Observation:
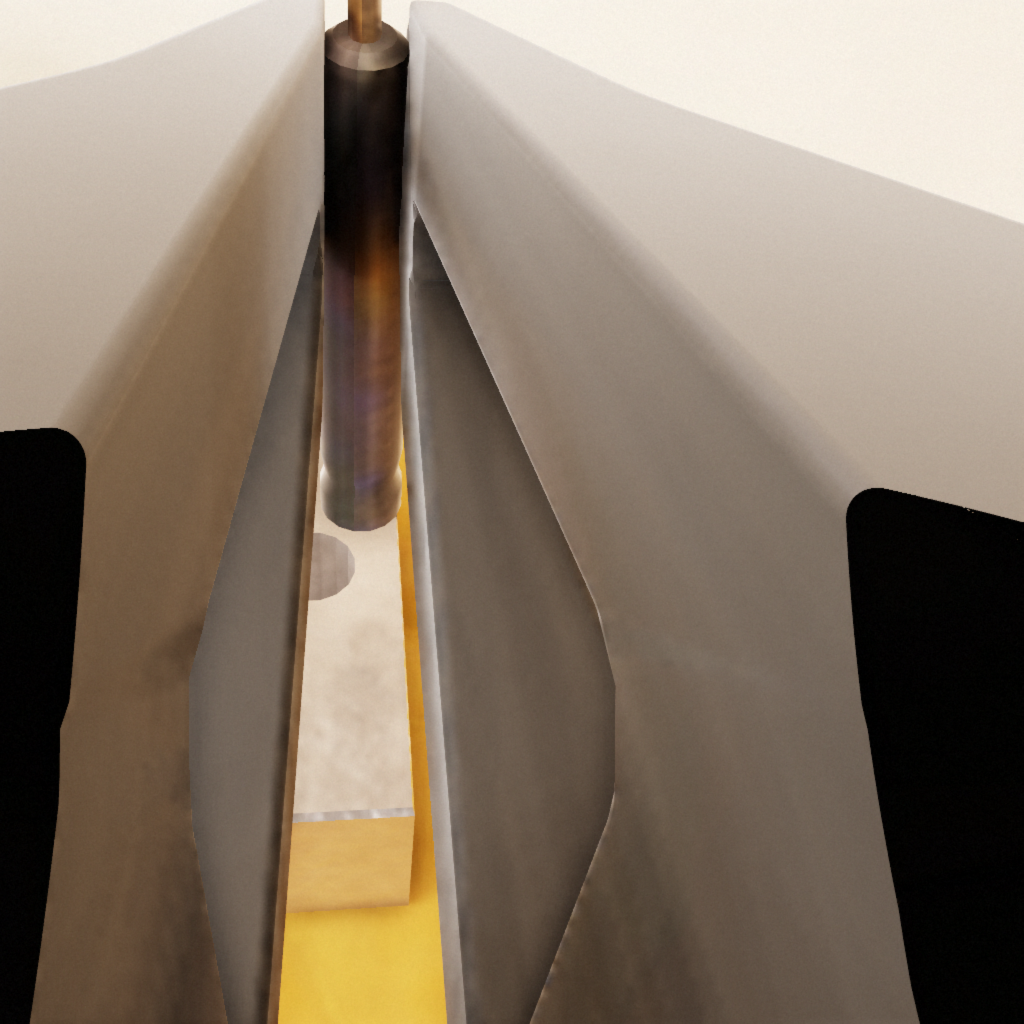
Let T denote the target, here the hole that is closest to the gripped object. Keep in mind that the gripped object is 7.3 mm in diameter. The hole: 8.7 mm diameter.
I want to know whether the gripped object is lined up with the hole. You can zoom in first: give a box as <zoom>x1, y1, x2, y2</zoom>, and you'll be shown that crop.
<zoom>100, 240, 630, 770</zoom>
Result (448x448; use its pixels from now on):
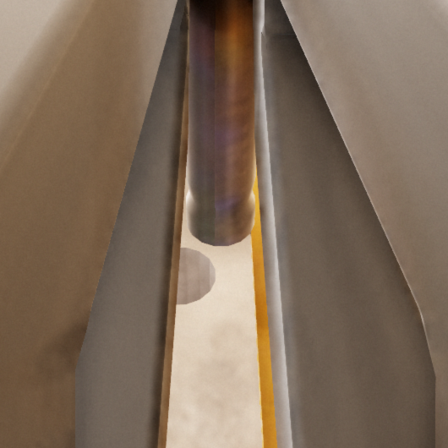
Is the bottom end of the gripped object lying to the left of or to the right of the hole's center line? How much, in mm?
right, 4.9 mm
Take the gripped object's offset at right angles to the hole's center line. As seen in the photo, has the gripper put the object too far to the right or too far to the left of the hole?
It has put it too far to the right.
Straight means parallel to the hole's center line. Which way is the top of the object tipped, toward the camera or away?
toward
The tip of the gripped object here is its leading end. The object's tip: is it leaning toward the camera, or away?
away
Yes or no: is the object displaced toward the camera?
Yes
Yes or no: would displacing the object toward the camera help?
No
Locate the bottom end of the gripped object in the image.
(220, 223)
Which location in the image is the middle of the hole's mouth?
(178, 275)
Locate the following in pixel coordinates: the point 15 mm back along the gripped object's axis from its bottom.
(220, 127)
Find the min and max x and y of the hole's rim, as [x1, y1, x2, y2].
[140, 247, 215, 304]
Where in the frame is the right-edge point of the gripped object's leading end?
(254, 222)
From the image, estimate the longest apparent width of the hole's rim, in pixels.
75 px
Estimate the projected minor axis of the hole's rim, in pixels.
57 px
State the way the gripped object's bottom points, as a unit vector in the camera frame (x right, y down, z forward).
[-0.10, 0.62, 0.78]
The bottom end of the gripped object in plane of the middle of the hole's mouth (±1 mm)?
no
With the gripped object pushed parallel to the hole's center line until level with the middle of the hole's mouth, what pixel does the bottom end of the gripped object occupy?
(220, 294)
